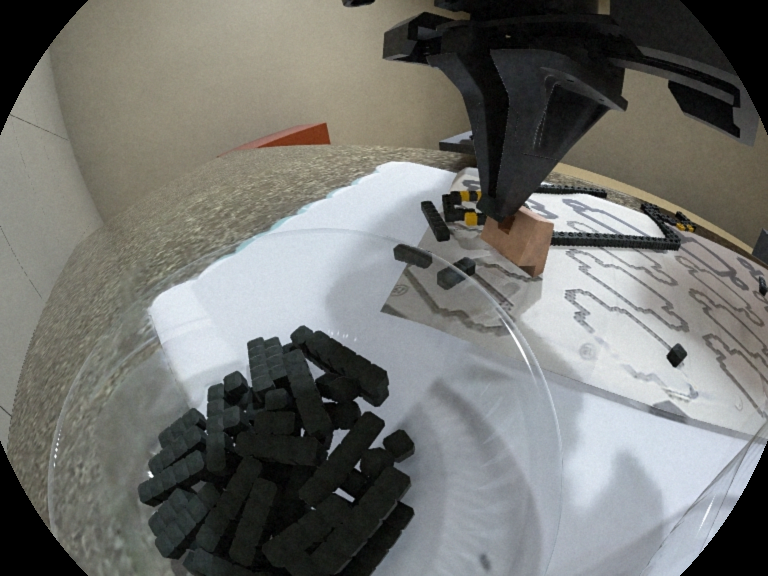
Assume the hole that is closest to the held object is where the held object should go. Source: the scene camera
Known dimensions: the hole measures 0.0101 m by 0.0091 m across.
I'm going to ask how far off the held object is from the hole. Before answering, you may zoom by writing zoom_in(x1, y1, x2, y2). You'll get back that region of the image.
zoom_in(460, 180, 560, 280)
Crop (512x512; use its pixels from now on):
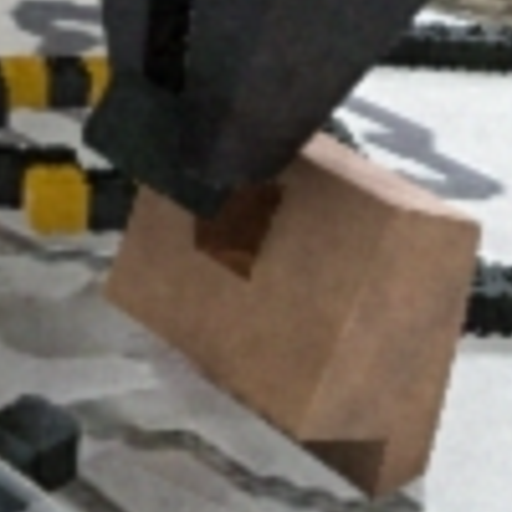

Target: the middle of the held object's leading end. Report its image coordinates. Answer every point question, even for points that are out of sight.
[210, 172]

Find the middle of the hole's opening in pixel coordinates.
[233, 214]

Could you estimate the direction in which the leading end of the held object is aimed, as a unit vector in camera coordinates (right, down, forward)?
[0.82, 0.16, 0.55]

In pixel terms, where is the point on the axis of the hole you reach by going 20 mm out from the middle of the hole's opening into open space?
[99, 196]

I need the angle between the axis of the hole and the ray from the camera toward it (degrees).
37°

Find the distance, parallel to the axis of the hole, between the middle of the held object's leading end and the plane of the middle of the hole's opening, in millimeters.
2.3 mm

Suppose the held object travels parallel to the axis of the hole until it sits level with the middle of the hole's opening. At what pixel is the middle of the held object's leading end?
[224, 175]

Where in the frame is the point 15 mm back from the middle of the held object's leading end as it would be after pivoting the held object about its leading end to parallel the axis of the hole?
[110, 156]

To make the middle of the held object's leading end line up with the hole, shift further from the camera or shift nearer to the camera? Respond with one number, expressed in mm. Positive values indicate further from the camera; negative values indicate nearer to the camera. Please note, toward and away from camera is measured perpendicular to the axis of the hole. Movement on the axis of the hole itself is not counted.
-1.7

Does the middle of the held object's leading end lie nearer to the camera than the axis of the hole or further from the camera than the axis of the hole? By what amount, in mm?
Further, 1.7 mm

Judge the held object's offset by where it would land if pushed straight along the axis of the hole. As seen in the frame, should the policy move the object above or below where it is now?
Below

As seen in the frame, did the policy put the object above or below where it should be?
Above

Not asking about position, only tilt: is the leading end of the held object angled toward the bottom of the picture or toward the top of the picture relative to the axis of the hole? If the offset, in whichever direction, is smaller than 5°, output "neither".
Down

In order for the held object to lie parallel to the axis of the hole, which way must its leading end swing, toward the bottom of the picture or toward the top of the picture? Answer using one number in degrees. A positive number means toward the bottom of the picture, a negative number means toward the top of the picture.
-15
